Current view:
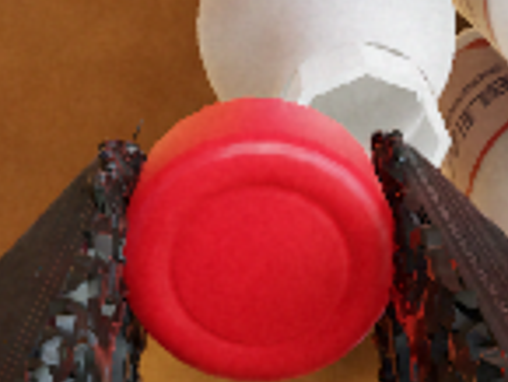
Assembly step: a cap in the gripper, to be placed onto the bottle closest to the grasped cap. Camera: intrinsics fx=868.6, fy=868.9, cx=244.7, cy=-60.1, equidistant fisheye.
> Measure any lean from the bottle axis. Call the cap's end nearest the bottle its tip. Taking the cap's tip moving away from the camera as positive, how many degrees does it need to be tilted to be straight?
-6°
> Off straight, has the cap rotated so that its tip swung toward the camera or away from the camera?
Away from the camera
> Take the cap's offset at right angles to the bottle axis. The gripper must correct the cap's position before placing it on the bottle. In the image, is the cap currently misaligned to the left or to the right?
To the left
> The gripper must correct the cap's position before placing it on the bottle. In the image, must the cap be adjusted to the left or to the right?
To the right
